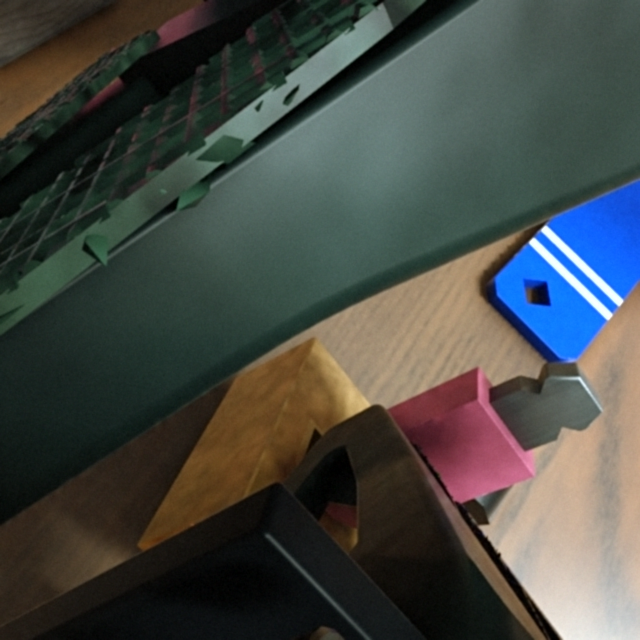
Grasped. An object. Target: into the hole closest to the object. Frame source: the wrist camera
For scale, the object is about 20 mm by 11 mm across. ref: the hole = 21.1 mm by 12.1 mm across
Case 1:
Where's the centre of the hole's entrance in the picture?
[335, 476]
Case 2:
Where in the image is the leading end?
[330, 492]
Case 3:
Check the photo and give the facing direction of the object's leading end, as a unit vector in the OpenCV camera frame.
[-0.76, 0.45, 0.46]
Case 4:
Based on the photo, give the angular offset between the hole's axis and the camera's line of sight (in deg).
57 degrees
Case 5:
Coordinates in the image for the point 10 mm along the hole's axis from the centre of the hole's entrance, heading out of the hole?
[370, 462]
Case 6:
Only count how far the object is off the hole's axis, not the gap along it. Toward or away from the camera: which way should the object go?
Away from the camera
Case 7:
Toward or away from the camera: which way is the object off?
Toward the camera
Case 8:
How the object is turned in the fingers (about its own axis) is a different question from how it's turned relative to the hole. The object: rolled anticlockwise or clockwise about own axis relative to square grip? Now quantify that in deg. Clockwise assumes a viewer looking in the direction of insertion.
clockwise, 1 degree
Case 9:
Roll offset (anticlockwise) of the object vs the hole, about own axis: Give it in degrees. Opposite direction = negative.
-3
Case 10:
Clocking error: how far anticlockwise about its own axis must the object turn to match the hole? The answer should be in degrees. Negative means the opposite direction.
3
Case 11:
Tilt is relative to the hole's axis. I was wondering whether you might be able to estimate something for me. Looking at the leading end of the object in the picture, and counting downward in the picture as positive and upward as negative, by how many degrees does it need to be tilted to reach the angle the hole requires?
-2°
